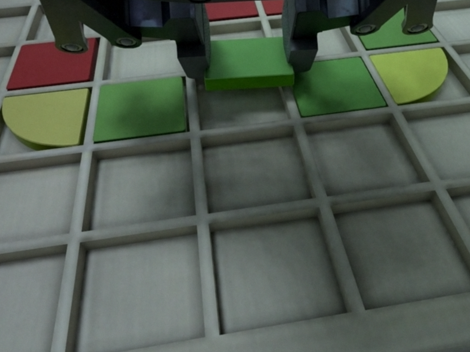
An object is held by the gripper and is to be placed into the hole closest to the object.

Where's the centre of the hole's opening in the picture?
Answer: [240, 95]
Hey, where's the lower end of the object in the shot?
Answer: [248, 67]
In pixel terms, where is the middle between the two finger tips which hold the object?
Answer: [247, 43]
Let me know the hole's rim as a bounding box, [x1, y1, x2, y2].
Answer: [193, 65, 291, 130]
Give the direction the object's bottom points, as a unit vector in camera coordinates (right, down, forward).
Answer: [0.03, 0.71, 0.70]
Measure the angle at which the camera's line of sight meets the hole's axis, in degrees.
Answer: 52°
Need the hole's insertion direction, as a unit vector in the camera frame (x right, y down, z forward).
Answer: [0.02, 0.61, 0.79]
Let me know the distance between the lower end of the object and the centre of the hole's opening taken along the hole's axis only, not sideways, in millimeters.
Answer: 3.5 mm
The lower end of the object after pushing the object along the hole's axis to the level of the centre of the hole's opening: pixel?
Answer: [249, 77]
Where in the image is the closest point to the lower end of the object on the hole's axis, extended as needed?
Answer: [239, 86]
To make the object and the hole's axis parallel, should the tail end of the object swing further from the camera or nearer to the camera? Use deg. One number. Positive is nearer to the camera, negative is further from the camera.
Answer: +7
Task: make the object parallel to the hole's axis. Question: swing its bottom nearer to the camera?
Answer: no
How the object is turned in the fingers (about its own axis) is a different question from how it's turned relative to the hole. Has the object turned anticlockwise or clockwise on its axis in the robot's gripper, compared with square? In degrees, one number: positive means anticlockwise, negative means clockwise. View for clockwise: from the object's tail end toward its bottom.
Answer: 0
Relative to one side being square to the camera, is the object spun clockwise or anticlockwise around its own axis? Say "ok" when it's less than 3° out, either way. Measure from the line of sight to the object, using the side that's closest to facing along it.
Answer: ok
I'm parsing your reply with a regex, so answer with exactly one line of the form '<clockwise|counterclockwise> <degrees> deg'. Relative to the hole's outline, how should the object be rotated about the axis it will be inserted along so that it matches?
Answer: counterclockwise 5 deg
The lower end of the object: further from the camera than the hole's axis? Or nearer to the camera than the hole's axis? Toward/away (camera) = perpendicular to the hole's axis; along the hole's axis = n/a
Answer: further
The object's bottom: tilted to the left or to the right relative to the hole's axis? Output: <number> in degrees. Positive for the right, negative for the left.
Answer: 0
